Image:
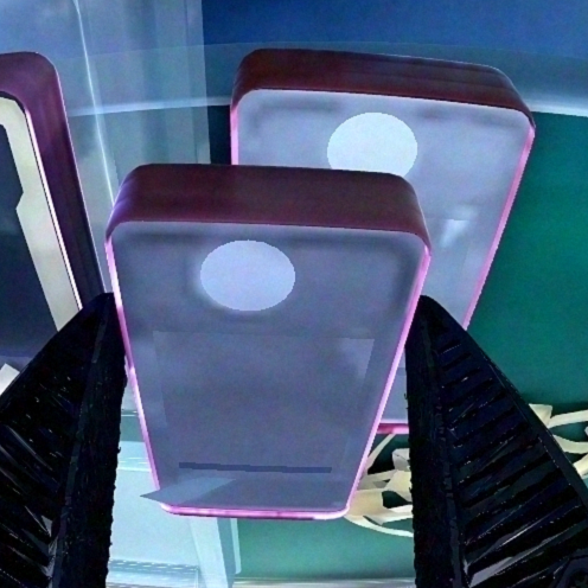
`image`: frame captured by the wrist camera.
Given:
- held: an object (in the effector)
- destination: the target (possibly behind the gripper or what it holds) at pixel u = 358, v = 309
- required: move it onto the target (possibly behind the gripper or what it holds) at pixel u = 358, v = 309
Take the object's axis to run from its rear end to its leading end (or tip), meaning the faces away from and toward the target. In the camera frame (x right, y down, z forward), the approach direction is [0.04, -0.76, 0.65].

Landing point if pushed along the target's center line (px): (260, 356)
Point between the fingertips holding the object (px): (264, 281)

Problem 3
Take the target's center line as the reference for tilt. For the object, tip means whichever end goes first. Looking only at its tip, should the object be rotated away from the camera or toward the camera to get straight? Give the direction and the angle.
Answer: Toward the camera, 2°
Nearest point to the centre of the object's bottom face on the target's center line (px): (359, 318)
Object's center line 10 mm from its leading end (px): (259, 400)
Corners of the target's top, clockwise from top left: (235, 81), (552, 115), (420, 435), (233, 428)

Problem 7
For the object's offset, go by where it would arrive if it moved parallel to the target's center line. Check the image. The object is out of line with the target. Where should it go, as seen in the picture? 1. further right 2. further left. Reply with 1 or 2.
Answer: 1

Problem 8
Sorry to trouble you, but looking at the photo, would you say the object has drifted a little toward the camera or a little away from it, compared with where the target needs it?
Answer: away

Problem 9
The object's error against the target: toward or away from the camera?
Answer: Away

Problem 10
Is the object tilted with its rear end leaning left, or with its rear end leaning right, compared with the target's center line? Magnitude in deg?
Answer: 1° right
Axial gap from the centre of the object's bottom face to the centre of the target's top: 3 mm
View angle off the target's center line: 47°

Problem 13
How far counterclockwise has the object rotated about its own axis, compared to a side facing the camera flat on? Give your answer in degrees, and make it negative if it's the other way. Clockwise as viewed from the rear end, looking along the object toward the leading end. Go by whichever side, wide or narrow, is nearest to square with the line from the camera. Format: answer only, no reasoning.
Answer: -1
